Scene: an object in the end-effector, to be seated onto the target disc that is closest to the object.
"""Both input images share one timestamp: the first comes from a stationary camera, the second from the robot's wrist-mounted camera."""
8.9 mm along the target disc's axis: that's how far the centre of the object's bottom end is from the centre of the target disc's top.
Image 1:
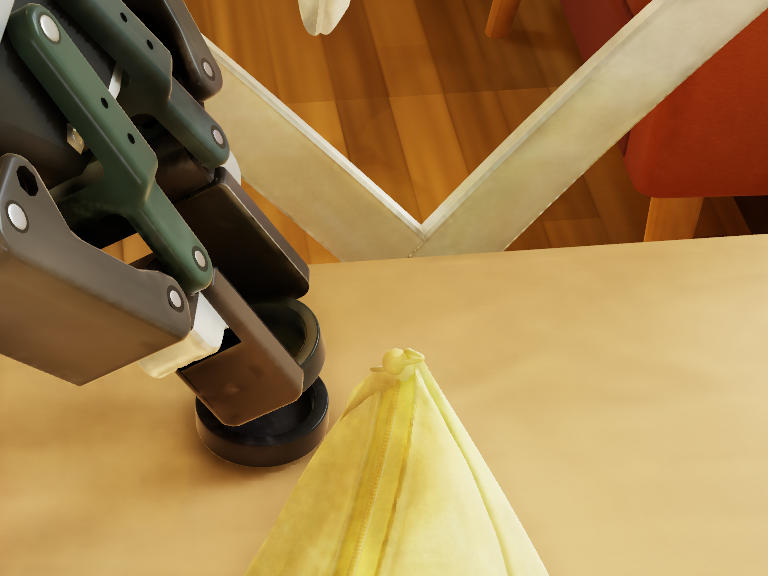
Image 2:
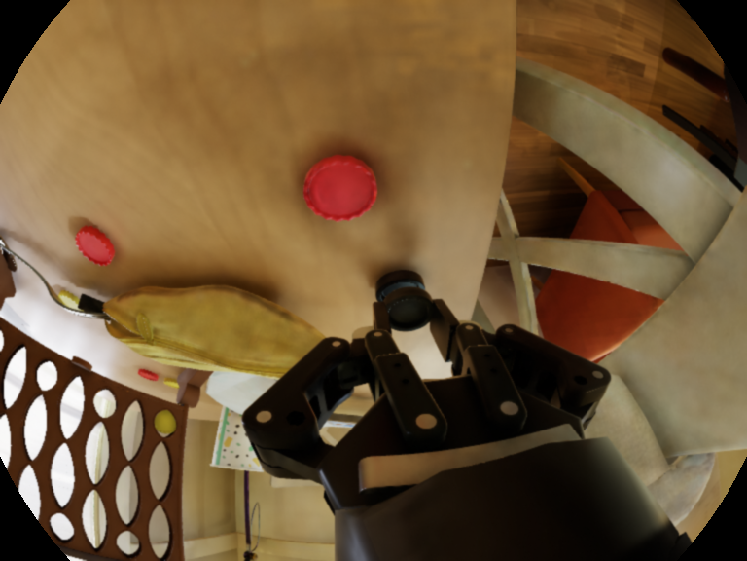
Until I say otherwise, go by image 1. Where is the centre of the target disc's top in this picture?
(261, 398)

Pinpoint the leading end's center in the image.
(260, 363)

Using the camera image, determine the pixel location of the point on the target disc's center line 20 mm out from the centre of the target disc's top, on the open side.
(260, 335)

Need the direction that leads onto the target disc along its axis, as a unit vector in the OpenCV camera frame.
[-0.03, 0.76, 0.65]

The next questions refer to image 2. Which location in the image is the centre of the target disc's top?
(400, 294)

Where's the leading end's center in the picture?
(407, 305)

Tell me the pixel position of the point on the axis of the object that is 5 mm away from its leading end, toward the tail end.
(408, 311)

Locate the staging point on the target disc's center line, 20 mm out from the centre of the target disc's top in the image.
(405, 322)

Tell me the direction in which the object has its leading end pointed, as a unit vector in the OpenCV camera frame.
[-0.03, -0.63, 0.77]

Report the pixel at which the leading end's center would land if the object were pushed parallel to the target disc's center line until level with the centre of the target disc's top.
(405, 294)

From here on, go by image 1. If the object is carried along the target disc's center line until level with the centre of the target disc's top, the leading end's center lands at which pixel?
(261, 390)

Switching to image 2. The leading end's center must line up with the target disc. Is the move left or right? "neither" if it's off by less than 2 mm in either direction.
Left

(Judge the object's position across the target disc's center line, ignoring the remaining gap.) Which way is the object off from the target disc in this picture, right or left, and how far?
Right, 2.6 mm

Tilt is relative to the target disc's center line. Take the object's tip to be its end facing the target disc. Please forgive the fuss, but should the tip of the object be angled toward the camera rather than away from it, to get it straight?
Yes

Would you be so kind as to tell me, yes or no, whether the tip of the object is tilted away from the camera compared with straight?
Yes

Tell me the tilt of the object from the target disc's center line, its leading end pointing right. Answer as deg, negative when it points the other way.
+0.7
